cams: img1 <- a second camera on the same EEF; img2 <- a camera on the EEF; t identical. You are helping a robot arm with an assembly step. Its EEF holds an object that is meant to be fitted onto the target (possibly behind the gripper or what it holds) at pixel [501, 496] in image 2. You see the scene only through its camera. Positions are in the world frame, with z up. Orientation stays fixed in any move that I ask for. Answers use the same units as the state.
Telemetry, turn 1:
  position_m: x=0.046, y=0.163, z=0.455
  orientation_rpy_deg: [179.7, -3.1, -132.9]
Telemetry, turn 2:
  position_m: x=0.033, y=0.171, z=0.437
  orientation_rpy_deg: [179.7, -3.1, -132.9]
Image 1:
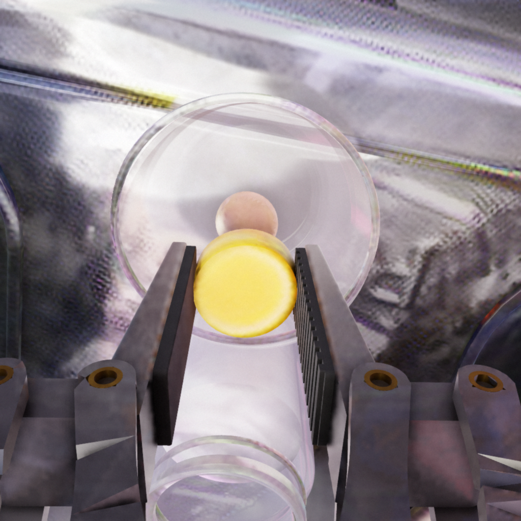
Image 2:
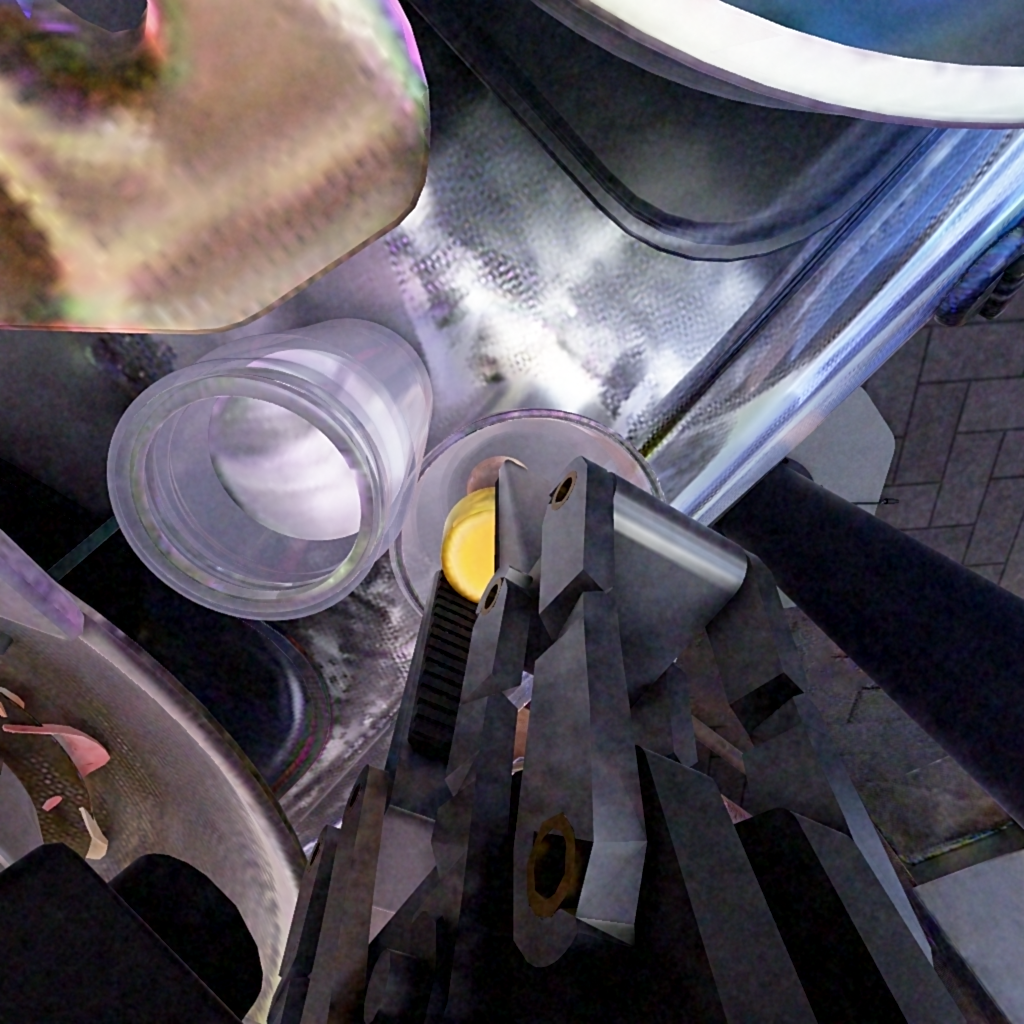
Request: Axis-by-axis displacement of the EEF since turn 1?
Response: x=-0.013, y=0.008, z=-0.018
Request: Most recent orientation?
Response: [179.7, -3.1, -132.9]
